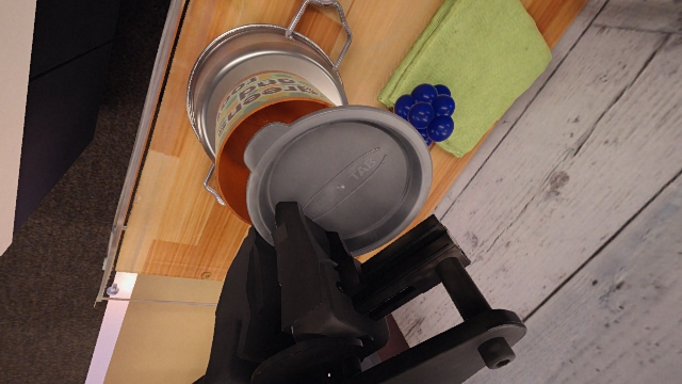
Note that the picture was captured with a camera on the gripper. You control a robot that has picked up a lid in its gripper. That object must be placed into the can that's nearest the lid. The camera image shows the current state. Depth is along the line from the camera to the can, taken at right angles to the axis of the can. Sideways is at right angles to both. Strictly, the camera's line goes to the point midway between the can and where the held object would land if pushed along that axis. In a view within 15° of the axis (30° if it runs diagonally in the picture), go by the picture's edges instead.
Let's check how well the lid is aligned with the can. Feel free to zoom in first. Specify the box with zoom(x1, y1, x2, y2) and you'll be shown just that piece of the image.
zoom(110, 20, 430, 340)
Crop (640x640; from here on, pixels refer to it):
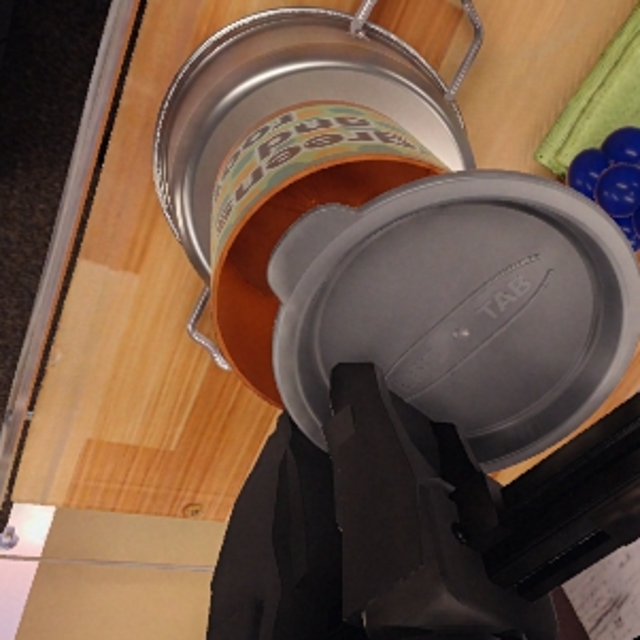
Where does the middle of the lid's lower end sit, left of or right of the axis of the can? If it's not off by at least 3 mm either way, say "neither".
Right
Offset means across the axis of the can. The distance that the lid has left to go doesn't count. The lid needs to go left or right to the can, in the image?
Left
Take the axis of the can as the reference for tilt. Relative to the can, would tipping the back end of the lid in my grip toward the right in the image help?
Yes
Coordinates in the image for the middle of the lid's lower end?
[460, 334]
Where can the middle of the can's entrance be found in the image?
[373, 306]
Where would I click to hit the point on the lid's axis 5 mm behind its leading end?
[467, 350]
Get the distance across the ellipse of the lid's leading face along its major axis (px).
297 px
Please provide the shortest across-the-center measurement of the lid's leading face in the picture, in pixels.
235 px
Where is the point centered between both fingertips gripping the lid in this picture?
[356, 422]
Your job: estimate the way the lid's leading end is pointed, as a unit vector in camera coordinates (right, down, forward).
[-0.22, -0.59, 0.78]
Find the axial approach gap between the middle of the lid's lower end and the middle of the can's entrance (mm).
21.4 mm
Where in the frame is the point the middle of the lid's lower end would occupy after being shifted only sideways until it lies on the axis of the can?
[398, 363]
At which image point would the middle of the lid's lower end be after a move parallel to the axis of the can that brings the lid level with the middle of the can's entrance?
[427, 281]
